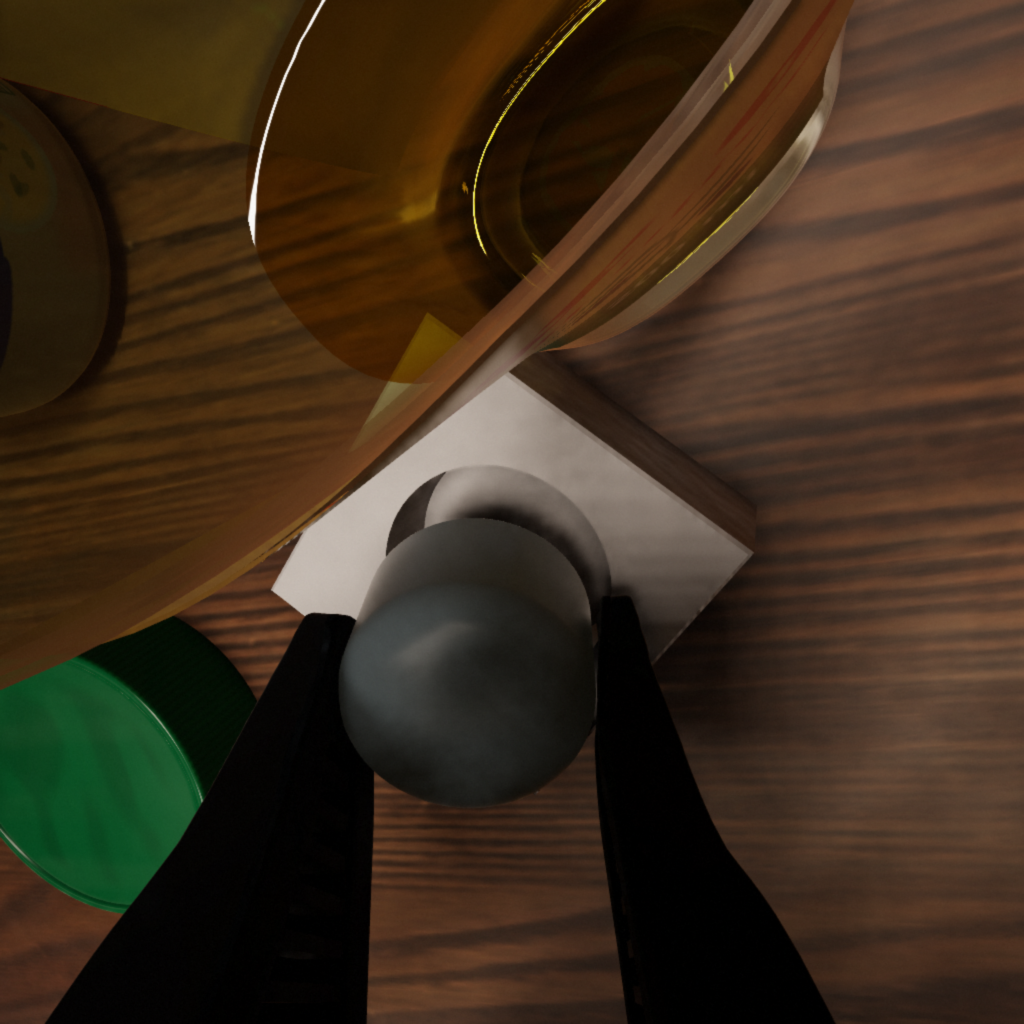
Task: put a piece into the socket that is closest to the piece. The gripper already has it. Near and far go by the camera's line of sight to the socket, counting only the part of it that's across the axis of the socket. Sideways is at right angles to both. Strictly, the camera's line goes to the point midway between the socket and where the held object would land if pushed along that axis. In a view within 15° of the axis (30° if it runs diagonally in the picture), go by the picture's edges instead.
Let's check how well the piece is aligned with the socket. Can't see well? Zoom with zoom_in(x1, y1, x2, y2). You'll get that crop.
zoom_in(300, 340, 780, 820)
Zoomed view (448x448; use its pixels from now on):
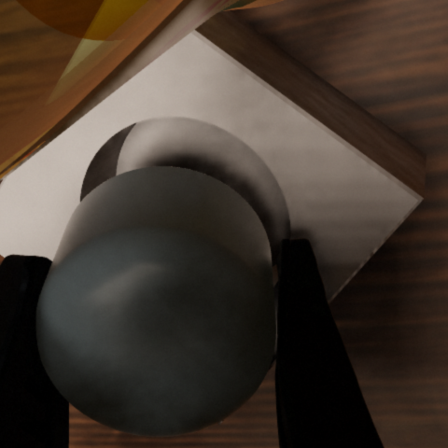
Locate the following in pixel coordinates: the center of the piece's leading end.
[165, 262]
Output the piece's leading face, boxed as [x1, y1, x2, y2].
[61, 166, 270, 349]
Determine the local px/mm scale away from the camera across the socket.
5.2
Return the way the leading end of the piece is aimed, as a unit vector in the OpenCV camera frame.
[0.04, -0.38, 0.93]
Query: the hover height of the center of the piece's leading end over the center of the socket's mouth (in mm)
5.9
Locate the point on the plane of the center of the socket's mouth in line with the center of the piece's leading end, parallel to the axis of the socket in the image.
[177, 247]
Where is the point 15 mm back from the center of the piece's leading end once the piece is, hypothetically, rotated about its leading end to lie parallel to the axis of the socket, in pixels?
[130, 306]
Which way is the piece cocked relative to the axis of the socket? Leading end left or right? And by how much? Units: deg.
14.7° left
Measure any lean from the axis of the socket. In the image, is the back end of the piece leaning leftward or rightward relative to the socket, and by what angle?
Rightward, 14.7°
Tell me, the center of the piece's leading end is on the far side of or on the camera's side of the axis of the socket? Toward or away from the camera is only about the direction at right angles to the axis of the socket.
far side
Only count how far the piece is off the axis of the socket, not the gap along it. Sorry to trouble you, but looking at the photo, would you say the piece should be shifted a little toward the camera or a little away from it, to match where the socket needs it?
toward
